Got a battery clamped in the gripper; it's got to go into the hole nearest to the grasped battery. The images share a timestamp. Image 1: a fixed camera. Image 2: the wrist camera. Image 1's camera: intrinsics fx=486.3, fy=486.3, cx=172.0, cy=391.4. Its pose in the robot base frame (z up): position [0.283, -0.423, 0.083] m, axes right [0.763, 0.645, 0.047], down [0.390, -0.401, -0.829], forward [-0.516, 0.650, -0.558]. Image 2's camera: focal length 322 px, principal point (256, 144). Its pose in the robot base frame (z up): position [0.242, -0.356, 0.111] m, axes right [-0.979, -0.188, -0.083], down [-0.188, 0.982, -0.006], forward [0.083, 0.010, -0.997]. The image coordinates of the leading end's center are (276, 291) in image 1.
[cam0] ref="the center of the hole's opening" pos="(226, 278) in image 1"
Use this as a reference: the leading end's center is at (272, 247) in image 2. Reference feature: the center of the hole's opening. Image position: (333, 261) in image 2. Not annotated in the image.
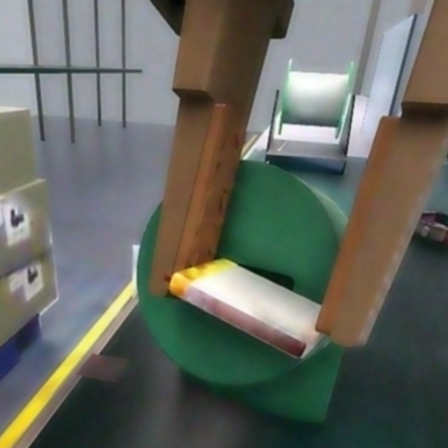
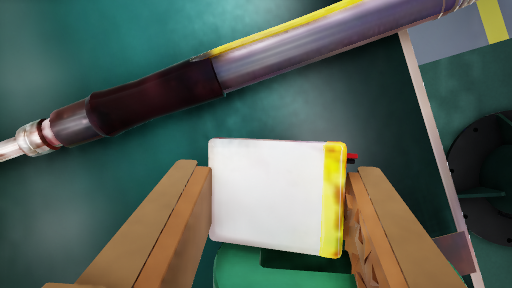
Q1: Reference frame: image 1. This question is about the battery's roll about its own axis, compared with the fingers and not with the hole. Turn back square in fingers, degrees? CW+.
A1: -12°
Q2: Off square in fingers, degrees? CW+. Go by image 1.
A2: +12°
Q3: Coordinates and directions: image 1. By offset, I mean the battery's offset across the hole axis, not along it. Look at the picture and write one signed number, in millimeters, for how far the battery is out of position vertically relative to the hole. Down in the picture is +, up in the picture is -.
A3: +3 mm
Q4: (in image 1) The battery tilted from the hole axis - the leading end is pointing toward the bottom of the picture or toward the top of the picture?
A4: up
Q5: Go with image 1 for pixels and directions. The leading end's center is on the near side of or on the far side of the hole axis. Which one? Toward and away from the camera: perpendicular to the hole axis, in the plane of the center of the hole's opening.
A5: near side
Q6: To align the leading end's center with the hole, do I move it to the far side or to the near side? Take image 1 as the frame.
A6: far side
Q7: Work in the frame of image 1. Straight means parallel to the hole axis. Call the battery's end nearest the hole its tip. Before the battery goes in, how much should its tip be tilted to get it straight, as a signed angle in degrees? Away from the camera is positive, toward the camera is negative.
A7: +3°
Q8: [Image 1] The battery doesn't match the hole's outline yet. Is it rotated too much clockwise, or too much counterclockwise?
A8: It's rotated too much clockwise.
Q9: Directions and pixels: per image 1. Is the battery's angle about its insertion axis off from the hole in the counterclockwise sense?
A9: No.
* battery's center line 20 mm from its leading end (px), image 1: (235, 319)
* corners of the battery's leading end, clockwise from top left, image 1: (223, 255), (341, 311), (332, 329), (217, 273)
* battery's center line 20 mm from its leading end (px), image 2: (276, 149)
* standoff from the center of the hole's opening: 0.2 cm
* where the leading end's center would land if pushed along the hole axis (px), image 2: (272, 257)
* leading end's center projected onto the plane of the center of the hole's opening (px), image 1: (279, 291)
